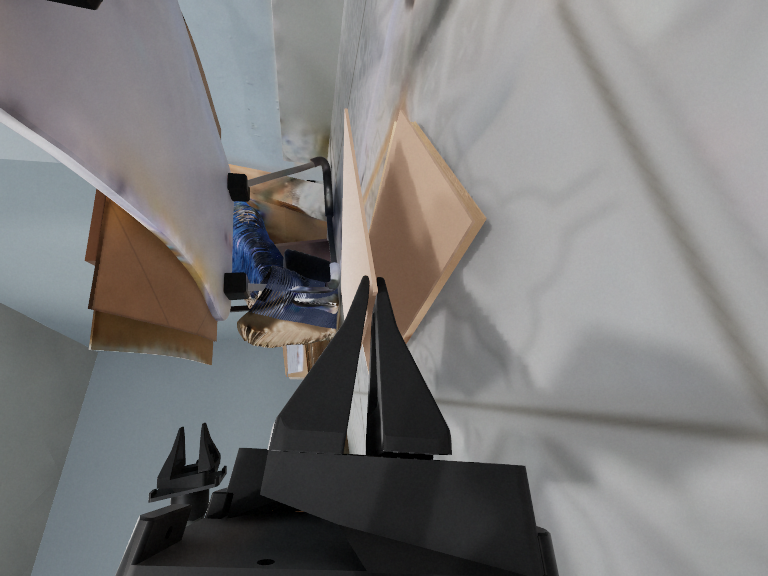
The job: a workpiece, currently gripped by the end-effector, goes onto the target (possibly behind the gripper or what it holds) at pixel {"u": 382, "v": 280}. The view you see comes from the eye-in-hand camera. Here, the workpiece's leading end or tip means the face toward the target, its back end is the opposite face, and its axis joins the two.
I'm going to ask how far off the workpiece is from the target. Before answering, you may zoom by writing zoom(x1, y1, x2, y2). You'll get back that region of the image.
zoom(230, 30, 690, 490)
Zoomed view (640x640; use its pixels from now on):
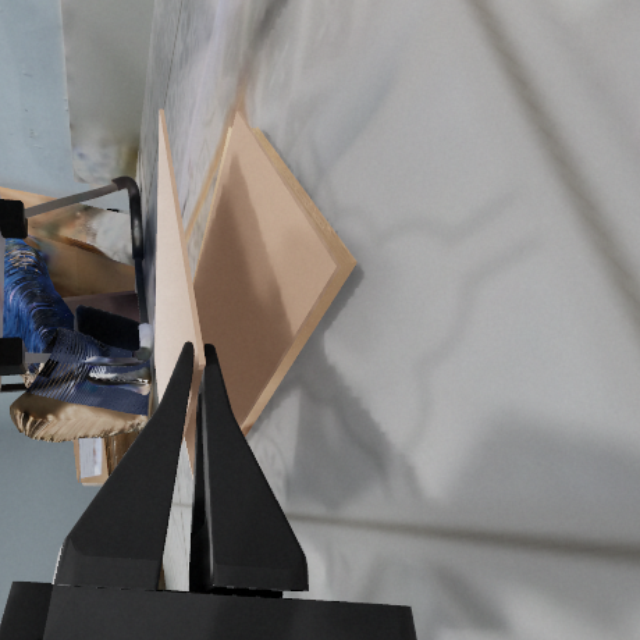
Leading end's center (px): (167, 360)
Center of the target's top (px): (211, 348)
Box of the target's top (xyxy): [172, 113, 308, 489]
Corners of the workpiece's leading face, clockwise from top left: (163, 102), (206, 363), (169, 486), (156, 358)
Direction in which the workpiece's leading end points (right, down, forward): [0.98, -0.07, 0.20]
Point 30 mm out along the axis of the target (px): (171, 350)
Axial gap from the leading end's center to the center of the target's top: 32.9 mm
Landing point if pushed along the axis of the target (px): (212, 357)
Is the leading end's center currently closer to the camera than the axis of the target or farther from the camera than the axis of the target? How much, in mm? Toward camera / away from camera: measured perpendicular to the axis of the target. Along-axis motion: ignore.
Unclear from this view: somewhere between 3.0 mm closer and 12.0 mm farther. I'd look again from closer, or from another side.
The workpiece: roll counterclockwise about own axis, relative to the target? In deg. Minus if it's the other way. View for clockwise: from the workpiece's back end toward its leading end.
-9
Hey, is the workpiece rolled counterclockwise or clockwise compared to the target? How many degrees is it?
9° clockwise
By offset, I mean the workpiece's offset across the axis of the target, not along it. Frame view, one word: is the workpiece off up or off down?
down
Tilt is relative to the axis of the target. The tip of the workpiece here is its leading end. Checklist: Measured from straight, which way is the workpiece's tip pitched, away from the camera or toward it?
The tip is pitched 7° toward the camera.
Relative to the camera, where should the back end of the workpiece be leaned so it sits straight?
Toward the camera
